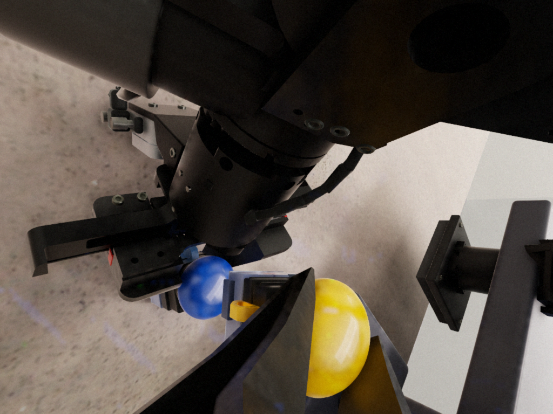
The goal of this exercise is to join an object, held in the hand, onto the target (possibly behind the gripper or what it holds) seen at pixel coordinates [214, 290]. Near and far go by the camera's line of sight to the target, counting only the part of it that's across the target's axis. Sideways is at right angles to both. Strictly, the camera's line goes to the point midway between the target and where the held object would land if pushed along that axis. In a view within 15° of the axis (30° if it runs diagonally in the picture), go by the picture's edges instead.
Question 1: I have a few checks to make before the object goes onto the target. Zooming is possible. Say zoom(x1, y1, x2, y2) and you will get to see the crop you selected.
zoom(170, 114, 470, 414)
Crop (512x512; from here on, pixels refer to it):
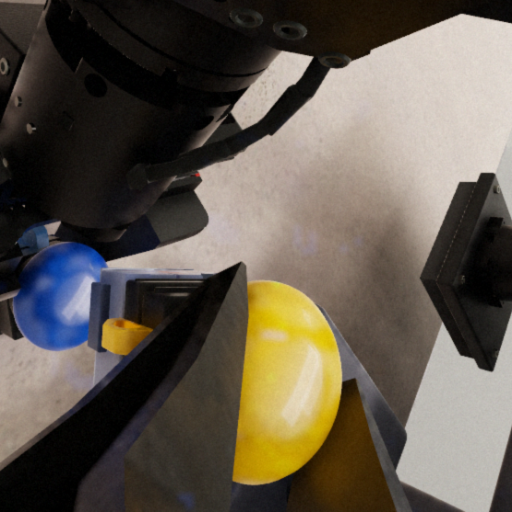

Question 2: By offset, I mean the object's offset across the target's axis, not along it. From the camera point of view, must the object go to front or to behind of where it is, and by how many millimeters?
To front, 4.0 mm

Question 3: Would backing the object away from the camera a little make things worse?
Yes

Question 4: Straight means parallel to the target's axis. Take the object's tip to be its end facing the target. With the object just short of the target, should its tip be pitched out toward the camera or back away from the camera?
Out toward the camera

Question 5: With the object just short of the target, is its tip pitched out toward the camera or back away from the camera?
Back away from the camera

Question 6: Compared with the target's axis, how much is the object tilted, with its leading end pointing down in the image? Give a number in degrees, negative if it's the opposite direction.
0
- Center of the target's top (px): (76, 300)
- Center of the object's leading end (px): (141, 329)
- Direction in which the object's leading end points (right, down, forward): [-0.49, 0.13, 0.86]
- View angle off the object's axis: 27°
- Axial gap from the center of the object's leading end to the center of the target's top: 36.4 mm
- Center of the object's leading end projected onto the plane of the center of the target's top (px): (83, 306)
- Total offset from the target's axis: 4.1 mm
